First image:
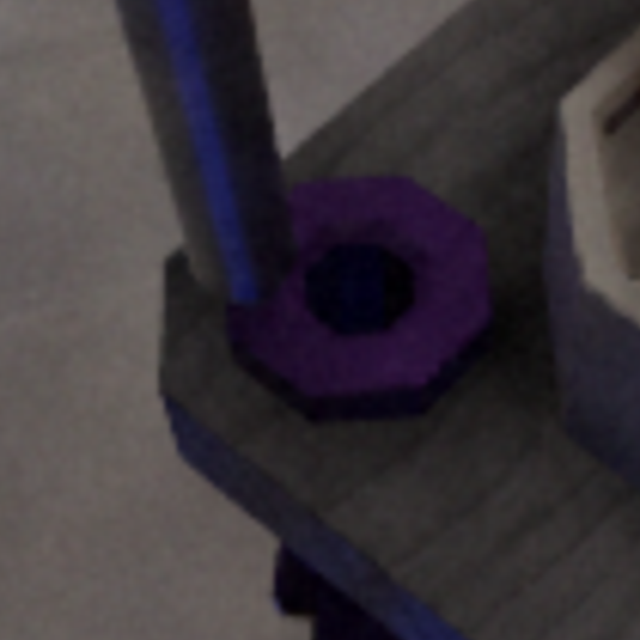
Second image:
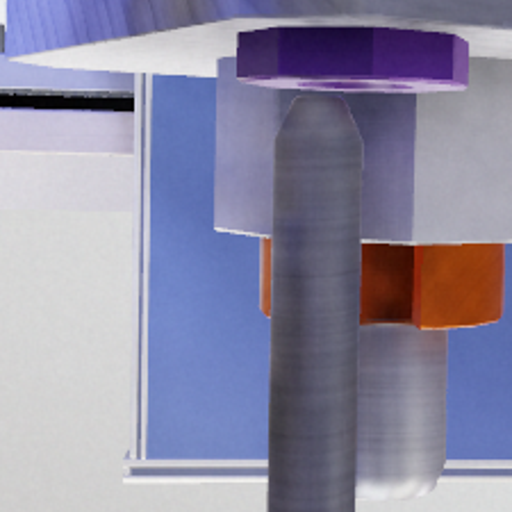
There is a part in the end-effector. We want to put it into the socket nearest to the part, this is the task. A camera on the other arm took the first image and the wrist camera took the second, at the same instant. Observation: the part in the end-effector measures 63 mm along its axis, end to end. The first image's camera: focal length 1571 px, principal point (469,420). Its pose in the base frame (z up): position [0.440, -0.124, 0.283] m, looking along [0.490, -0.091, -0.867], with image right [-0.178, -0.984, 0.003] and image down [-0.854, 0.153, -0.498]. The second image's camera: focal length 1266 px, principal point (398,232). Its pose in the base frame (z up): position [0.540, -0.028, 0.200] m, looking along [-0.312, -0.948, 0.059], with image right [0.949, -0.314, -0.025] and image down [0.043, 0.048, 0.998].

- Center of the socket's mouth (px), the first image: (358,278)
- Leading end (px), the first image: (251,285)
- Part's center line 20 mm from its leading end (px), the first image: (202,80)
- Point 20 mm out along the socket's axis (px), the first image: (338,78)
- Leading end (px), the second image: (319,95)
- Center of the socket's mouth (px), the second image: (353,85)
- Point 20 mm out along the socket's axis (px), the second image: (348,324)
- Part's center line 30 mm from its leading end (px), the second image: (311,477)
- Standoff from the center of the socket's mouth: 1 mm
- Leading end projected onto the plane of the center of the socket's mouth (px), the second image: (319,80)
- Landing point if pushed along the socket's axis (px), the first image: (253,295)
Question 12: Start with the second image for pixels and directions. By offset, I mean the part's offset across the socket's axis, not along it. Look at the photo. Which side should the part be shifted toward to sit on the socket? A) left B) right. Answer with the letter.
B
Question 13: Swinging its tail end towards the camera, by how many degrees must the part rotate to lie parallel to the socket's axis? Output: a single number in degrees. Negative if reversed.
-1
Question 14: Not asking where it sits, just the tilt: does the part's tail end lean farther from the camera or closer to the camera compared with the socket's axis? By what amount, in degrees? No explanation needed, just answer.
Closer, 1°
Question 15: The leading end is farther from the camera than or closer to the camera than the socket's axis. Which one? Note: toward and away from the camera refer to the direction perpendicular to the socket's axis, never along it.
Closer
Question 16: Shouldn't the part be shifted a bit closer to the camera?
No
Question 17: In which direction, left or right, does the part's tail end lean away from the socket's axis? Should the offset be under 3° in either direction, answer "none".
none
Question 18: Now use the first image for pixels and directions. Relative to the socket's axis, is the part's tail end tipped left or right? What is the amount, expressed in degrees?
Left, 1°
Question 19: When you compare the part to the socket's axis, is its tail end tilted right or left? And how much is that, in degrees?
Left, 1°
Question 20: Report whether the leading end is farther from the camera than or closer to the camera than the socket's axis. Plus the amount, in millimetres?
0 mm
